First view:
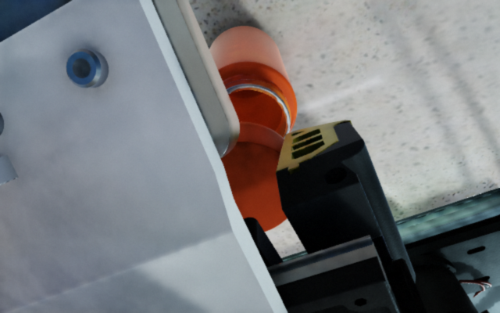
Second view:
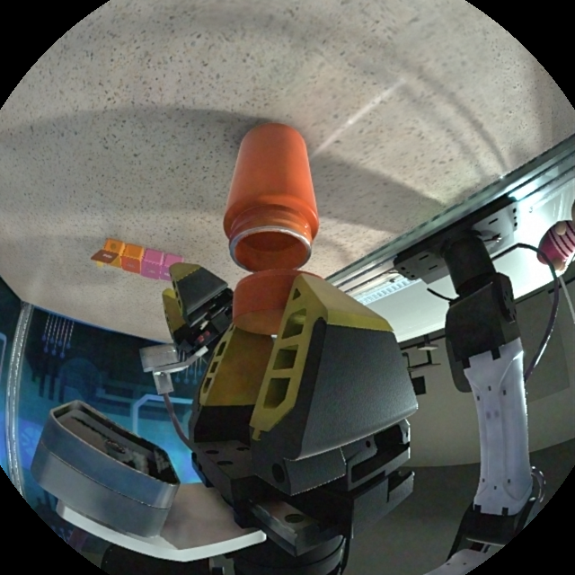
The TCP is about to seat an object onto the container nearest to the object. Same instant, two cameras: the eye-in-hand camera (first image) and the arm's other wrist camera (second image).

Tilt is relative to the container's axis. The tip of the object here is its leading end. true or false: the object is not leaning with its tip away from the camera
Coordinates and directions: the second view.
true
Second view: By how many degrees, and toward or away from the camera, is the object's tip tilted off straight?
3 degrees, toward the camera.
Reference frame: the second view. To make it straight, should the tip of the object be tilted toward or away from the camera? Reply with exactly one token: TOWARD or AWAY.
AWAY
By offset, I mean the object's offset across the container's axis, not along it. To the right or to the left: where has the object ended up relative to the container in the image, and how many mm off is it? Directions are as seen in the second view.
To the right, 6.1 mm
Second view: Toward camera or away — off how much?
15.2 mm away from the camera.
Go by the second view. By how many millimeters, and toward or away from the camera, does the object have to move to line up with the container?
15.2 mm toward the camera.
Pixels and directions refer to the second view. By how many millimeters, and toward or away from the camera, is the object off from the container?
15.2 mm away from the camera.
